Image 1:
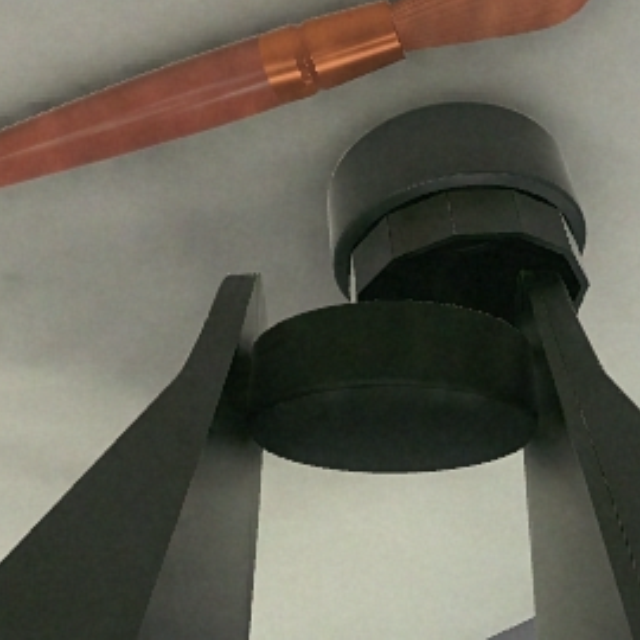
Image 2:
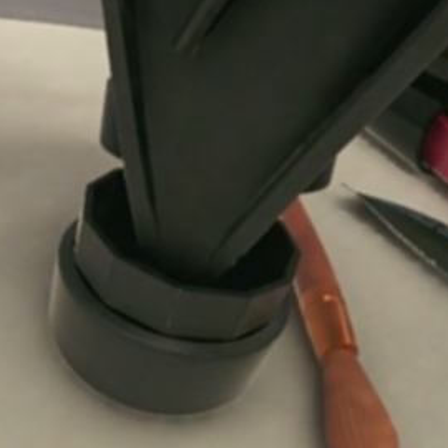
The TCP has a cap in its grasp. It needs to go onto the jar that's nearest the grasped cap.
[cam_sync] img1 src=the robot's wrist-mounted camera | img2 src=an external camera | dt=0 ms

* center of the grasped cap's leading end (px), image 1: (391, 359)
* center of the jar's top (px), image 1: (470, 307)
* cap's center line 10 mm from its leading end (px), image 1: (392, 417)
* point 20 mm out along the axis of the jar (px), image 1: (492, 411)
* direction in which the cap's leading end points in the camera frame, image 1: [0.00, -0.85, 0.53]
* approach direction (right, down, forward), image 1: [-0.10, -0.75, 0.66]
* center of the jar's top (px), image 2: (195, 220)
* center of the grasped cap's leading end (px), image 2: (215, 155)
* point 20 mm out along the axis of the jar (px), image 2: (231, 118)
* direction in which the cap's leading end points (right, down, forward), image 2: [-0.17, 0.93, 0.31]
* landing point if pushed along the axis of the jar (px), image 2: (204, 187)
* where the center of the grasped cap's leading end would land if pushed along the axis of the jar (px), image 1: (386, 322)
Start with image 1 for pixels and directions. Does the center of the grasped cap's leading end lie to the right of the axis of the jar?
no
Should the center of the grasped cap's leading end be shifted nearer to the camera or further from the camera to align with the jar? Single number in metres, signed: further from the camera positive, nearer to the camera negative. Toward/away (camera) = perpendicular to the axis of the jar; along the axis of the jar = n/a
-0.0004
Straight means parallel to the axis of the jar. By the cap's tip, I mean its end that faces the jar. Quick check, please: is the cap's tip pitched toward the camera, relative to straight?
Yes
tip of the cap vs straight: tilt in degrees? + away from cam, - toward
-8°
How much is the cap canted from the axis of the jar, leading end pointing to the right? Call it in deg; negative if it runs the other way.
+7
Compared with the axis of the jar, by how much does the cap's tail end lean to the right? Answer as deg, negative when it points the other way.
-7
